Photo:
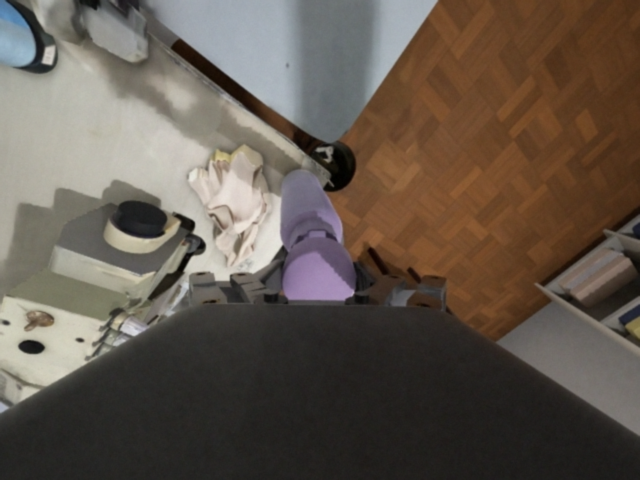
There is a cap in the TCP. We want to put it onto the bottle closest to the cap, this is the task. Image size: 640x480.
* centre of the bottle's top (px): (316, 252)
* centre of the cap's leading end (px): (318, 267)
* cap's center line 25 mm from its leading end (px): (318, 284)
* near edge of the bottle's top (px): (311, 229)
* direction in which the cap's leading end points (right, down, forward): [-0.01, -0.37, 0.93]
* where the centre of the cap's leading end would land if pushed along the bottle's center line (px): (314, 250)
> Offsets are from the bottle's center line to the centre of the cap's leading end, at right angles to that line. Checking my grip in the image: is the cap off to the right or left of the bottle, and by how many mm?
Left, 1.5 mm
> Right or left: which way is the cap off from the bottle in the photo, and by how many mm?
Left, 1.5 mm
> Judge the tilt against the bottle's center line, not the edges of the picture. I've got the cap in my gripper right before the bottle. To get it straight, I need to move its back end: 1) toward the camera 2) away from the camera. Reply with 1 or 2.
2
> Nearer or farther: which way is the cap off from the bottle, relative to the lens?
Nearer
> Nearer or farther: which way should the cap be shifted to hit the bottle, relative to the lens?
Farther
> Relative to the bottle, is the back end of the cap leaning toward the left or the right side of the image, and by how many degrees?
Toward the left side, 6 degrees
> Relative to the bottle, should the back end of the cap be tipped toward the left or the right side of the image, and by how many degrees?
Toward the right side, 6 degrees
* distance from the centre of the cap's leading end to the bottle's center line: 3.1 mm
